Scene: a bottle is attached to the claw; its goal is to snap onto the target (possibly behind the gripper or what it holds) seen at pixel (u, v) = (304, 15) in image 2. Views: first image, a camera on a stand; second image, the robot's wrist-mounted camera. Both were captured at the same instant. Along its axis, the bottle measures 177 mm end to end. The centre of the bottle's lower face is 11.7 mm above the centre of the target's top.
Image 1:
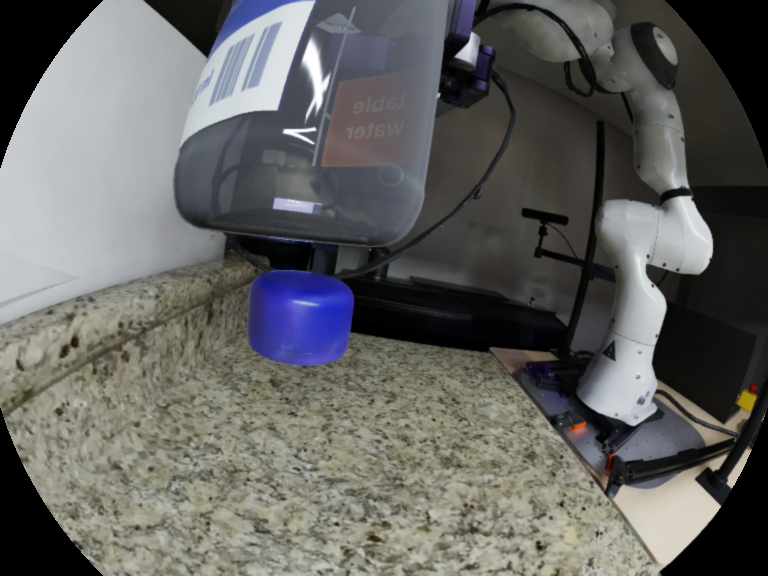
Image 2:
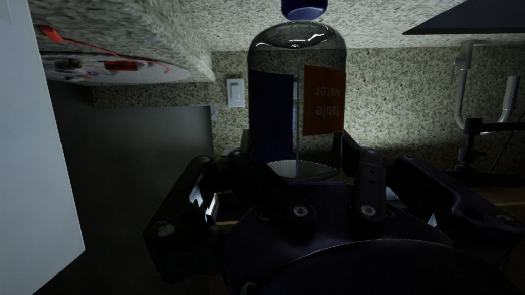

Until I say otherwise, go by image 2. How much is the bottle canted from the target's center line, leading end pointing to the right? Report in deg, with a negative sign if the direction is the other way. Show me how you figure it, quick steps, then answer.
Leading end at [295, 35]
50 mm back along its center line: [294, 107]
If it were straight, that would be at [296, 107]
The difference has a component of 1.5 px to the left
At about 1.35 px/mm, that's 1.5 / 1.35 = 1.1 mm
Its back end leans asin(1.1 / 50) = 1° that way, so its leading end points to the right
Final answer: 1

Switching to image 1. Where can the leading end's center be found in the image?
[288, 234]

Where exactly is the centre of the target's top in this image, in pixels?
[303, 278]

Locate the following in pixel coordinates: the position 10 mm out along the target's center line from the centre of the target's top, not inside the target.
[308, 243]

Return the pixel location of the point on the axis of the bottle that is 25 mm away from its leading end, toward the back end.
[303, 145]

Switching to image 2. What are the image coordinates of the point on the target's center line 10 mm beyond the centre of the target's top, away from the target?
[303, 31]

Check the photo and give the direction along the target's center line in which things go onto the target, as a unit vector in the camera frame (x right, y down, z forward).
[-0.04, -0.98, -0.18]

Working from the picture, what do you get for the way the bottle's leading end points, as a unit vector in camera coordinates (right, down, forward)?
[-0.01, -0.99, -0.17]

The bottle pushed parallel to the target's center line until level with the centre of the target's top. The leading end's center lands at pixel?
[295, 17]

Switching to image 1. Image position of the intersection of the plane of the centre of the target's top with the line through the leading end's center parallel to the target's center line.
[283, 276]

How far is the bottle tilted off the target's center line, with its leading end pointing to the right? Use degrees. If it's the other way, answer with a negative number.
1
